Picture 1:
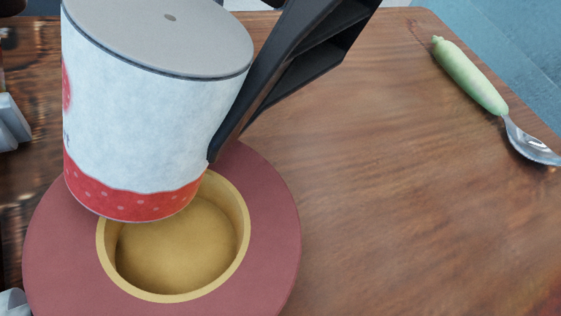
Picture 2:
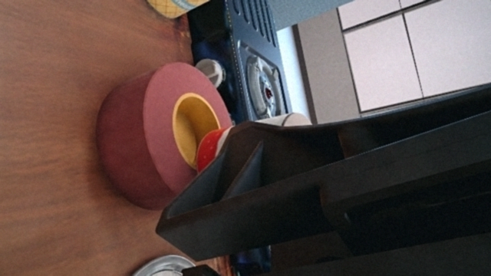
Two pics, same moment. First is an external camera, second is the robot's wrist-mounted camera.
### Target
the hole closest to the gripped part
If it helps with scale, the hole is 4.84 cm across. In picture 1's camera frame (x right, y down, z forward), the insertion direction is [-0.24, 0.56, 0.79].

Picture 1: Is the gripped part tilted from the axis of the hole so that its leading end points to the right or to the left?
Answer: left
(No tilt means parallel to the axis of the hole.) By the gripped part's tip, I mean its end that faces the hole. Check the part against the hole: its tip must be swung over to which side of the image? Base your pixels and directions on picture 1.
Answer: Right
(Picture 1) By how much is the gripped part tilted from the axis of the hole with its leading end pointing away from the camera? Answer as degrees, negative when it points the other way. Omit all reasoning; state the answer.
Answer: -5
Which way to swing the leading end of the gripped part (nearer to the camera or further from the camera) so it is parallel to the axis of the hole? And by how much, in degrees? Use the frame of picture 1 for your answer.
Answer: further, 5°
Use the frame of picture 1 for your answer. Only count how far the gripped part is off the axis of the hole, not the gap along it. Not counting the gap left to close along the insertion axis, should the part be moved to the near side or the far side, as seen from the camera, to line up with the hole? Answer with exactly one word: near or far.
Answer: near
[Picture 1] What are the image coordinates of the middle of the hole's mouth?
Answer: (178, 224)
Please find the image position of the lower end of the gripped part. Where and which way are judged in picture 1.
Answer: (137, 170)
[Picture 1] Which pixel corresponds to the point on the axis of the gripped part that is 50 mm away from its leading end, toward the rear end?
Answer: (162, 55)
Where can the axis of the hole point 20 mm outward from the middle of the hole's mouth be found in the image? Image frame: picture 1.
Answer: (177, 199)
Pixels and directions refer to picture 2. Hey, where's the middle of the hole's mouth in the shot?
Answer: (200, 132)
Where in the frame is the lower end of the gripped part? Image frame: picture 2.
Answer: (221, 163)
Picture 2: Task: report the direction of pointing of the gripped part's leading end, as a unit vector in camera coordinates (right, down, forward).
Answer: [-0.77, 0.14, 0.63]
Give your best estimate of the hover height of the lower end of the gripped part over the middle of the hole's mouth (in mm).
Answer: 6 mm
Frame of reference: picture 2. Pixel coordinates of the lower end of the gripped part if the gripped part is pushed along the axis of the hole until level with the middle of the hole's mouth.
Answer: (213, 164)
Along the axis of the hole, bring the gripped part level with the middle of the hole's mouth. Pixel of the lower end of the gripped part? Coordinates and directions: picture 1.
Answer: (139, 179)
